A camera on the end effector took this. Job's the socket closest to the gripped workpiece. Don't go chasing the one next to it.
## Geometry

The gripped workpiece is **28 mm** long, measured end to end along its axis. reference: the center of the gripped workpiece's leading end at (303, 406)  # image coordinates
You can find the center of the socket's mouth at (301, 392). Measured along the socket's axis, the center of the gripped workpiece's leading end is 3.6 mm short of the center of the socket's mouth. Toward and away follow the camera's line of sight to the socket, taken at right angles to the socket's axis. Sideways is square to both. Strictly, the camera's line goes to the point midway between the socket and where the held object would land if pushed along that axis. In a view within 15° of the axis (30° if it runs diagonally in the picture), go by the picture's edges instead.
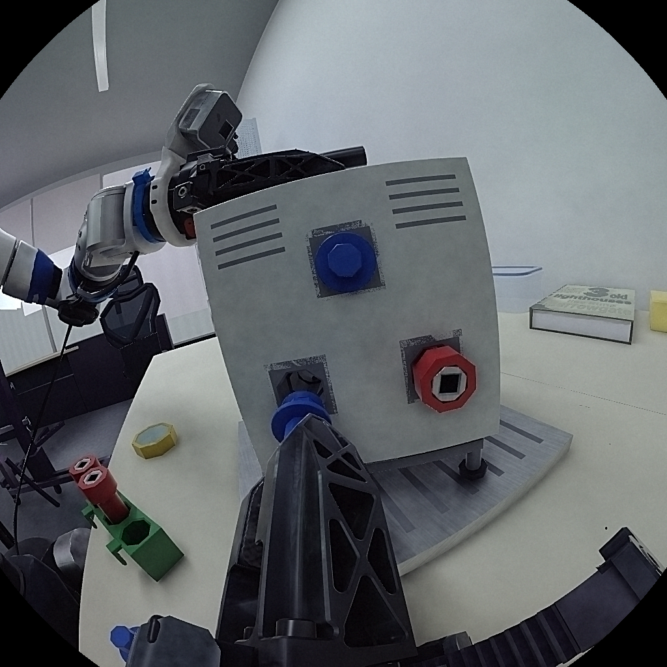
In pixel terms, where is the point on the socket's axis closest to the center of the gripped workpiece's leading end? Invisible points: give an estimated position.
(300, 395)

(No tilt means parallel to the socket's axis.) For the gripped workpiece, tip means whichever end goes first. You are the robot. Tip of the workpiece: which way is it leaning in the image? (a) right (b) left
b

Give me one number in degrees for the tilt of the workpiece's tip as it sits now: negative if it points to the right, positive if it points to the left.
+8.3°

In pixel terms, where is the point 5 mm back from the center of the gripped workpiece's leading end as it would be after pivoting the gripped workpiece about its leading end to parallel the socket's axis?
(301, 412)

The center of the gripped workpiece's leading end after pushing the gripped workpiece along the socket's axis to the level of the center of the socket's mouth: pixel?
(304, 403)

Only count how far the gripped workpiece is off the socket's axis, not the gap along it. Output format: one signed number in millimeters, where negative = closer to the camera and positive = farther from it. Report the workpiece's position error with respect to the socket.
4.3

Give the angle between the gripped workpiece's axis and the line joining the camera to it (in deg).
33.0

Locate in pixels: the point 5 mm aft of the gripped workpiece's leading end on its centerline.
(302, 413)

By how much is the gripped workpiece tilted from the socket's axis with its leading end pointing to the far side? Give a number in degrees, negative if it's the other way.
-3.6

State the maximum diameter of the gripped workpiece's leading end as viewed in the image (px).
41

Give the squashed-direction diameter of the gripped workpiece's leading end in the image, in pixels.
33

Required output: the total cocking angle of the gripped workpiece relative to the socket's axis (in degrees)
9.0
